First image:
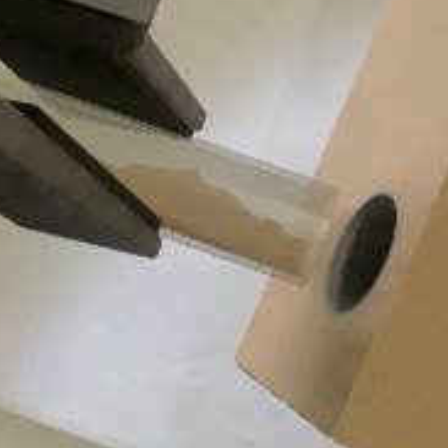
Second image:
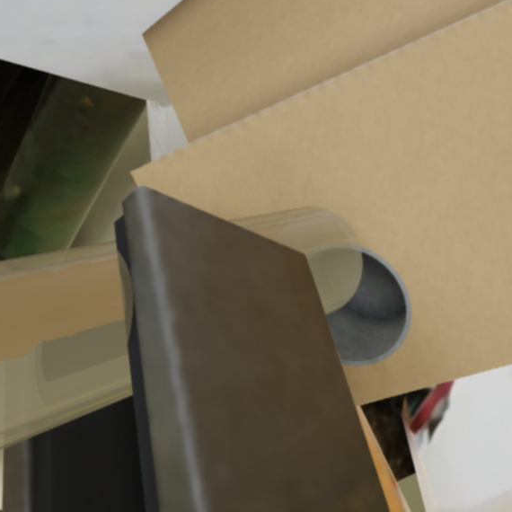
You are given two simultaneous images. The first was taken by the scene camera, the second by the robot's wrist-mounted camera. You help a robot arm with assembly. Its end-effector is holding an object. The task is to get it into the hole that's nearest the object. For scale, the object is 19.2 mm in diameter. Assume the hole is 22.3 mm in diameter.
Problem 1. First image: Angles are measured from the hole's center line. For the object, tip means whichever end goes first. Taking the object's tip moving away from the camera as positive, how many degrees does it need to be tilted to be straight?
14.2°
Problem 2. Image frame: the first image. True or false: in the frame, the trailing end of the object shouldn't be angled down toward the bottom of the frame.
True
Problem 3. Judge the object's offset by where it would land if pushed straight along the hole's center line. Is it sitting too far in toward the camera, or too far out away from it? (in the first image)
Too far out away from it
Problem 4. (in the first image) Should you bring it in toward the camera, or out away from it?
In toward the camera
